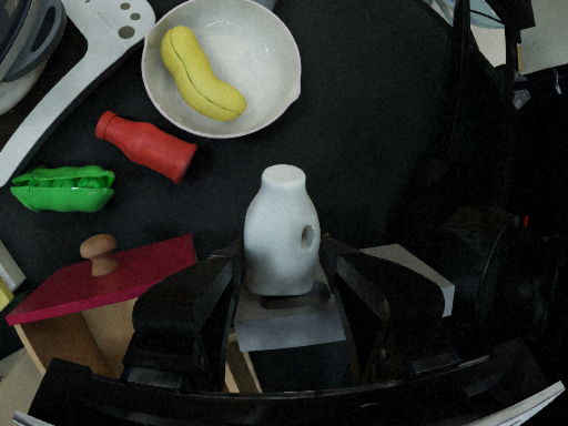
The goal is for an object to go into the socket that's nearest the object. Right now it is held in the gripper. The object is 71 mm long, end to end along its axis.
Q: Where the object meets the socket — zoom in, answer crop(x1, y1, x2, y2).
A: crop(130, 130, 380, 380)
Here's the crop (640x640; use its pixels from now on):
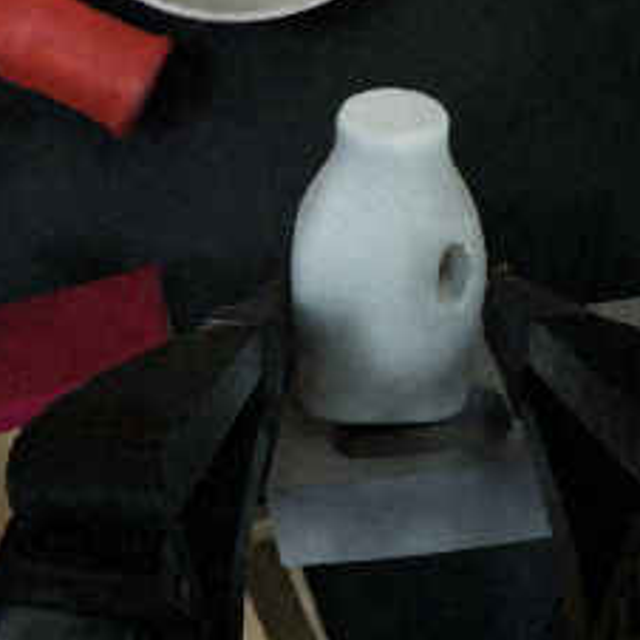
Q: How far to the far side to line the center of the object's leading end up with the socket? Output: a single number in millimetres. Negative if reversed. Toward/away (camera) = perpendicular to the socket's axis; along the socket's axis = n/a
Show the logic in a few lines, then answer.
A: Leading end at (383, 376), socket at (421, 419)
Gap along the axis ≈ 12.6 mm
Pushed straight in, it lands at (389, 422)
Its miss has a component of 0.9 px to the far side
Scale that way ≈ 1.84 px/mm
Offset = 0.9 / 1.84 = 0.5 mm
Answer: -0.5
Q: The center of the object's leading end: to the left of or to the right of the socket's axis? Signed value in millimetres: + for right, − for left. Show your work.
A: Leading end at (383, 376), socket at (421, 419)
Gap along the axis ≈ 12.6 mm
Pushed straight in, it lands at (389, 422)
Its miss has a component of 31.4 px left
Scale that way ≈ 4.08 px/mm
Offset = 31.4 / 4.08 = 7.7 mm
Answer: -7.7
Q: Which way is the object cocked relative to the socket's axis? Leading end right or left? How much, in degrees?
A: left, 7 degrees
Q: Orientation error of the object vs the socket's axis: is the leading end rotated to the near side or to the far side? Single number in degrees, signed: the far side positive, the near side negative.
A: 26
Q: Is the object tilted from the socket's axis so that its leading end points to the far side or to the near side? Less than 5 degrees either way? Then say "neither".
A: far side
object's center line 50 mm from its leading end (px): (389, 207)
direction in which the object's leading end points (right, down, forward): [-0.03, 0.81, 0.59]
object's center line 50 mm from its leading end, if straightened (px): (357, 169)
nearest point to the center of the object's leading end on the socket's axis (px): (415, 373)
